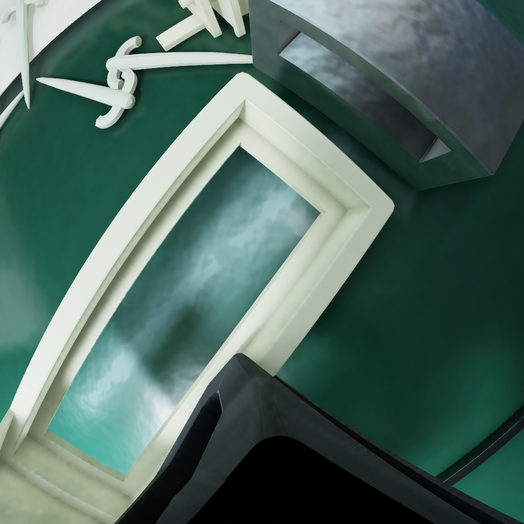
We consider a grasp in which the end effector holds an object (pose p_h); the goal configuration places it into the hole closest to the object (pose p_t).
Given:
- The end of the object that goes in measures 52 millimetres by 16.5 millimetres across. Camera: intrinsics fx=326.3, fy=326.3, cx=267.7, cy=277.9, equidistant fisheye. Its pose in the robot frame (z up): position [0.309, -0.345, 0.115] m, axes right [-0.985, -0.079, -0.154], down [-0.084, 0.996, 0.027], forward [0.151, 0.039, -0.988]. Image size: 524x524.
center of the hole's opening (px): (359, 92)
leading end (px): (313, 144)
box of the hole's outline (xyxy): [277, 19, 451, 163]
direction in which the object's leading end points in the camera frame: [0.60, -0.80, 0.03]
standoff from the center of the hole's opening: 19.2 mm
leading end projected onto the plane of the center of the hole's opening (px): (353, 95)
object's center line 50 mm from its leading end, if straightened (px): (200, 293)
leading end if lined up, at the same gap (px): (318, 143)
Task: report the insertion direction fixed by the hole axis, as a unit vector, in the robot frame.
[-0.55, -0.84, 0.00]
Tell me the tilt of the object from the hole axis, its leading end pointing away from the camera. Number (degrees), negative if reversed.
+8
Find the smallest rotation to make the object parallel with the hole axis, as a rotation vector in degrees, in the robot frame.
[-7, 5, -2]
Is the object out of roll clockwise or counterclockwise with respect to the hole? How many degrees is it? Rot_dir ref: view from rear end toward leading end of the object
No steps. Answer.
clockwise, 9 degrees
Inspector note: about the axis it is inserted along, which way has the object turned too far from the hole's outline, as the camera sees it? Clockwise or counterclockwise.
clockwise
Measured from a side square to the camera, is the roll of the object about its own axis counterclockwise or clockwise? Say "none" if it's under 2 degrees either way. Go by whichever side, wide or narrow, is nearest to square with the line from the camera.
clockwise
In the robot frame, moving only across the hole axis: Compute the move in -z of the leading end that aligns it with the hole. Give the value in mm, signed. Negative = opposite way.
-2.9
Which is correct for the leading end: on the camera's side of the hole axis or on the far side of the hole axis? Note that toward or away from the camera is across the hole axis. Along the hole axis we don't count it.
far side
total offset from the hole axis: 3.3 mm
